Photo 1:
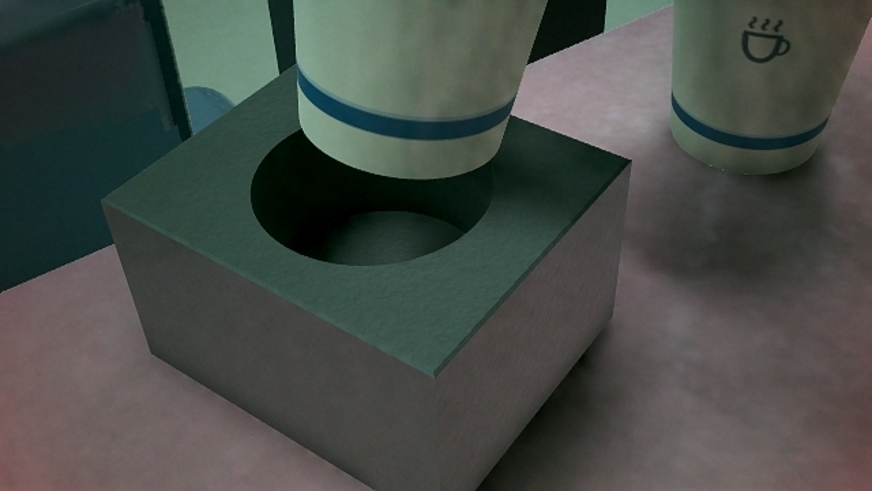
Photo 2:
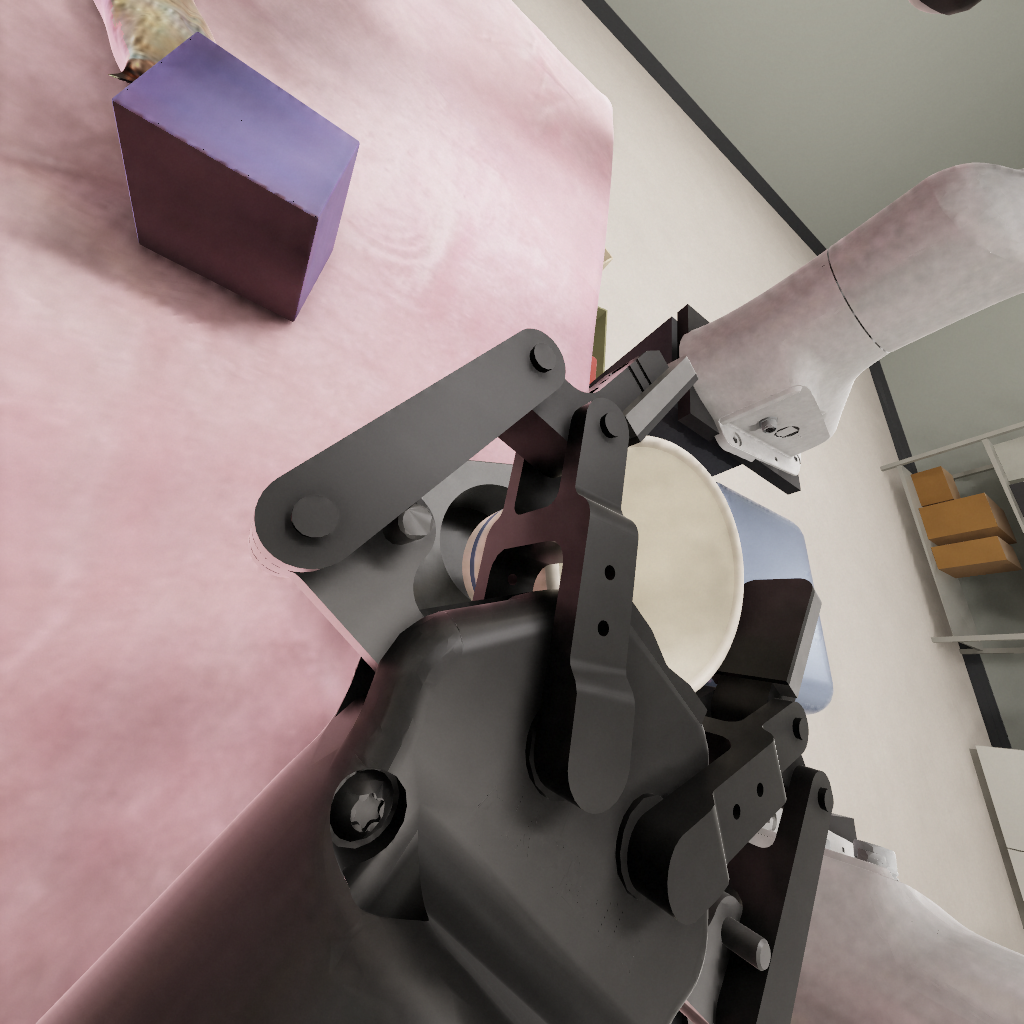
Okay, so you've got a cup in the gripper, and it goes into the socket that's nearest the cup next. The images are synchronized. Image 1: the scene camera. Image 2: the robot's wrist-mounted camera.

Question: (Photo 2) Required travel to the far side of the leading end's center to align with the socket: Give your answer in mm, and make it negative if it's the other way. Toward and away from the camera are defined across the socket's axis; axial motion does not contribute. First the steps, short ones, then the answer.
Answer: Photo 2: leading end at (515, 566), socket at (500, 544)
Photo 1: leading end at (401, 124), socket at (373, 181)
Let g be the gap along the axis, d the offset away from photo 2's camera, and s the offset downward in photo 2
s ≈ 11.8 mm
In photo 2 it looks 1.8 mm out along the axis: 0.55 g + 0.83 d - 0.05 s = 1.8
In photo 1 it looks 13.8 mm out along the axis: 0.78 g + 0.26 d + 0.57 s = 13.8
Solving: g = 10.4 mm, d = -4.0 mm
Answer: +4.0

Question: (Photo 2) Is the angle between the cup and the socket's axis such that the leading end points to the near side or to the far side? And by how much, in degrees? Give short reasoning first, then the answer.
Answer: Leading end at (515, 566)
50 mm back along its center line: (584, 565)
If it were straight, that would be at (589, 538)
The difference has a component of 13.0 px to the near side
At about 2.08 px/mm, that's 13.0 / 2.08 = 6.2 mm
Its tail end leans asin(6.2 / 50) = 7° that way, so its leading end points to the far side
Answer: far side, 7 deg

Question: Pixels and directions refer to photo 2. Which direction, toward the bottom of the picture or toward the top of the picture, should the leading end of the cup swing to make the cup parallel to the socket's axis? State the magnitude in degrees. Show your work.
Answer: Leading end at (515, 566)
50 mm back along its center line: (584, 565)
If it were straight, that would be at (589, 538)
The difference has a component of 22.6 px toward the bottom of the picture
At about 2.89 px/mm, that's 22.6 / 2.89 = 7.8 mm
Its tail end leans asin(7.8 / 50) = 9° that way, so its leading end points toward the top of the picture
Answer: down, 9 deg
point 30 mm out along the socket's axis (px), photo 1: (363, 81)
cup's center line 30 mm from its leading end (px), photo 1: (415, 14)
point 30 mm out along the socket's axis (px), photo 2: (536, 528)
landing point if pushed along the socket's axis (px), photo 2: (504, 570)
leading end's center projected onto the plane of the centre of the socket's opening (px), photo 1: (403, 156)

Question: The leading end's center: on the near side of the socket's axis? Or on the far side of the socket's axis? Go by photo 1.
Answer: far side

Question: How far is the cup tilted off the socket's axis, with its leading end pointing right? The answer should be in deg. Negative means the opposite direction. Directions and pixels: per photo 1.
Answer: -10
